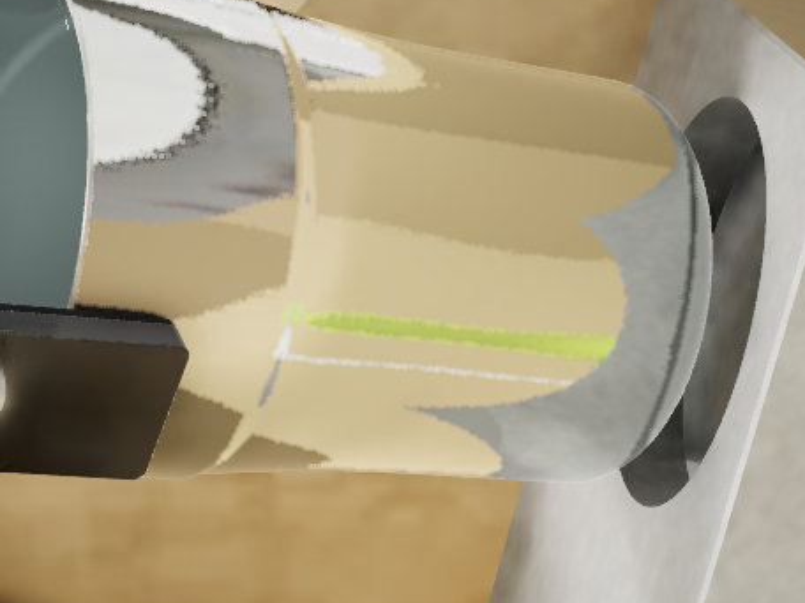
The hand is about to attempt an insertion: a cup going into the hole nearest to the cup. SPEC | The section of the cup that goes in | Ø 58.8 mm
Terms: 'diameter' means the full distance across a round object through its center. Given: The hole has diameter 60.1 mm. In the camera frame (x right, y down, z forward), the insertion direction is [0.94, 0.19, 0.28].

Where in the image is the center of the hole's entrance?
(686, 301)
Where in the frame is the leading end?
(627, 286)
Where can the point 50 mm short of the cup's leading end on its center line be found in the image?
(317, 248)
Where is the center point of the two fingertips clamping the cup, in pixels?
(137, 234)
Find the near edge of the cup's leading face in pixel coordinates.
(718, 302)
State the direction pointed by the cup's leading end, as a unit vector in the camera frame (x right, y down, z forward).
[0.87, 0.10, 0.48]
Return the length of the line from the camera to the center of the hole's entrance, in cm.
55.4 cm
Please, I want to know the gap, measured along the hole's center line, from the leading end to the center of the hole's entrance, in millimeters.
6.6 mm
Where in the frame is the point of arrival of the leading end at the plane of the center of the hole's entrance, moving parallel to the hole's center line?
(669, 295)
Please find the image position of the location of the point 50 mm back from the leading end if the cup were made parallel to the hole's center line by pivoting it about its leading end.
(297, 217)
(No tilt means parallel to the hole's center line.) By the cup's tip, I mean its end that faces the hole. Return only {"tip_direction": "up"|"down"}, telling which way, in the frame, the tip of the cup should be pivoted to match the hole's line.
{"tip_direction": "down"}
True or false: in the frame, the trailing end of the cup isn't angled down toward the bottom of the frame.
False
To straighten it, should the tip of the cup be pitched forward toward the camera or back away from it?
The tip should be pitched forward toward the camera.
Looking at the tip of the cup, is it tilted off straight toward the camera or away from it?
Away
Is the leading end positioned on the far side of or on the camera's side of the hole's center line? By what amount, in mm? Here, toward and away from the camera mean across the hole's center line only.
far side, 8.0 mm
